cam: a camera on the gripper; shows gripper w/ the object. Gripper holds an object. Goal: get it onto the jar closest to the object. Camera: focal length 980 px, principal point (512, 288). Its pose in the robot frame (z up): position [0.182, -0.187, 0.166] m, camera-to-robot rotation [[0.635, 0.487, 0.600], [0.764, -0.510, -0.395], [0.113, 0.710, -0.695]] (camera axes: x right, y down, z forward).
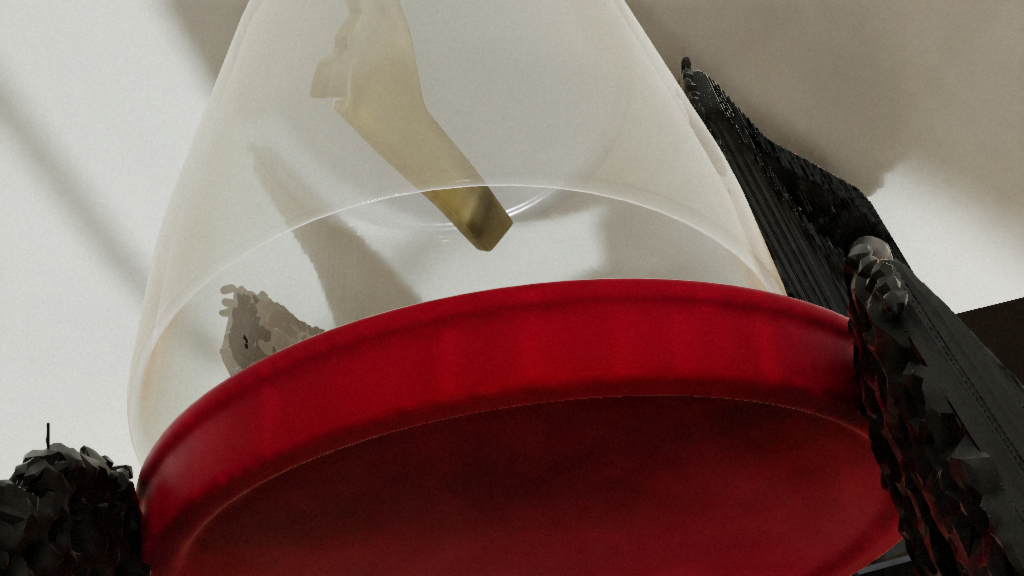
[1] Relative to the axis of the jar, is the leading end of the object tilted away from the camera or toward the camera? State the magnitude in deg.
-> Toward, 9°

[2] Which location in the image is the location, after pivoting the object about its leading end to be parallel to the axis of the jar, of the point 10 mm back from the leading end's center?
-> (545, 565)

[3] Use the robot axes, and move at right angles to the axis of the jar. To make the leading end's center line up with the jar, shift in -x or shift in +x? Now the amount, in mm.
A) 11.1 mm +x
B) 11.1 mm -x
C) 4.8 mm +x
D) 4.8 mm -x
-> D

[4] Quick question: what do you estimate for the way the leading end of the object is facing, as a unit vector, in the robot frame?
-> [-0.13, 0.10, -0.99]

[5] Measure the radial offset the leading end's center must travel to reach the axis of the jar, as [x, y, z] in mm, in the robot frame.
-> [-4.8, -5.0, 0.0]

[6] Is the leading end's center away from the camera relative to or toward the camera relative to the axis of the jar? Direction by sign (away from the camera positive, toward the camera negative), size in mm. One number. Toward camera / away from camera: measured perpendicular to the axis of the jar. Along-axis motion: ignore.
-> 1.0

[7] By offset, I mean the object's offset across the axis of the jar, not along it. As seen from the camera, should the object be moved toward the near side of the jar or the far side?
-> near

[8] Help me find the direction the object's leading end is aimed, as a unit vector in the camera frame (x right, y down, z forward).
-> [-0.12, -0.81, 0.57]

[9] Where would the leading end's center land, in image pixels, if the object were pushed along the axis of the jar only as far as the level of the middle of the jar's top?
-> (525, 434)

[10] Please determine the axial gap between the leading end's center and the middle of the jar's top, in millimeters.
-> 10.1 mm

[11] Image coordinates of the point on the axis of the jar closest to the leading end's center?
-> (483, 499)

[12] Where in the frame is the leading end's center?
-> (535, 496)

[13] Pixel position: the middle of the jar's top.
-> (476, 436)

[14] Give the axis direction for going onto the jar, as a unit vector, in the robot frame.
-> [0.00, 0.00, -1.00]

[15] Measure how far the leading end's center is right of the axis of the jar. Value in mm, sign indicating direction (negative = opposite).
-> 6.8

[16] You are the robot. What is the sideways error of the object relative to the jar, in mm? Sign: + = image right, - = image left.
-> +6.8 mm
